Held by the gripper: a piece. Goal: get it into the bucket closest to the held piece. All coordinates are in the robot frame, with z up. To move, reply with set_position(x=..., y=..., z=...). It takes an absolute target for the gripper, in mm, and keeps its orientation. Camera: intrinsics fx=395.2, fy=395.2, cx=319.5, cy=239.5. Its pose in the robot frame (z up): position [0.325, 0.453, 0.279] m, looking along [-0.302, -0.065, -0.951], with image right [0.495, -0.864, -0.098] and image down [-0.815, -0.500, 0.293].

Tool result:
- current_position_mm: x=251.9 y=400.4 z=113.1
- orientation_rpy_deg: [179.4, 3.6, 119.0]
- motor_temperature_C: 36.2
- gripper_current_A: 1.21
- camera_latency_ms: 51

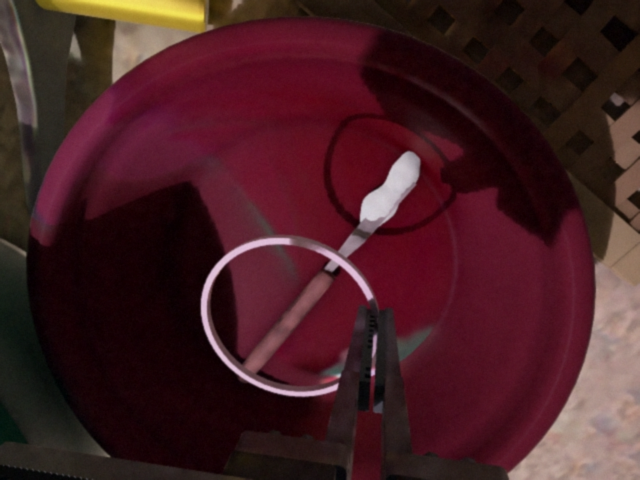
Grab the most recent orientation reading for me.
[179.4, 3.6, 119.0]

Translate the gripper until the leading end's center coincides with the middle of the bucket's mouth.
set_position(x=231.8, y=394.7, z=84.4)

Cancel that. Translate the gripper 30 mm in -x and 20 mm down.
set_position(x=221.9, y=400.4, z=93.1)
